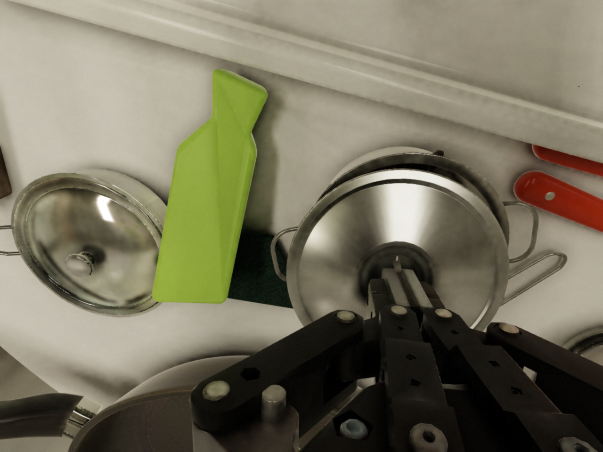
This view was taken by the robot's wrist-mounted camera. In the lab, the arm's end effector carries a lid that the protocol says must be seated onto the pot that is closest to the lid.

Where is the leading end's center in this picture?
[393, 276]
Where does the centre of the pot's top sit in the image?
[402, 250]
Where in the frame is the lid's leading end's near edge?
[367, 173]
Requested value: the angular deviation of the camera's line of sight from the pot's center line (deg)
32°
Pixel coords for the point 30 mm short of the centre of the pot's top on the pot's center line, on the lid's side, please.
[412, 286]
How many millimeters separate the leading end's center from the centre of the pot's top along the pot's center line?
18.3 mm
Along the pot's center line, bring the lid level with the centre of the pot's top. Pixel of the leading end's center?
[389, 255]
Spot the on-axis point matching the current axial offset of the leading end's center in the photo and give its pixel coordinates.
[407, 270]
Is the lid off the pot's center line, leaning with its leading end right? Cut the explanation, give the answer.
no
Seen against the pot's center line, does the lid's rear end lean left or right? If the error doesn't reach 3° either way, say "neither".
right
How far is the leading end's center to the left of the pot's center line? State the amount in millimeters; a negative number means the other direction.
6.7
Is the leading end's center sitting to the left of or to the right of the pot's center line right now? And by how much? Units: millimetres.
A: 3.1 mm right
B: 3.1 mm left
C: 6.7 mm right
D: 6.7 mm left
D
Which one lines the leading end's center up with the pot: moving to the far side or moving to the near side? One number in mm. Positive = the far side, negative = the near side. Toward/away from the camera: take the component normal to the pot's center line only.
-1.5
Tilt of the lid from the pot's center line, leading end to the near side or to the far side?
far side
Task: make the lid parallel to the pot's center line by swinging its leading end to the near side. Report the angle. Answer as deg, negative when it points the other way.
10
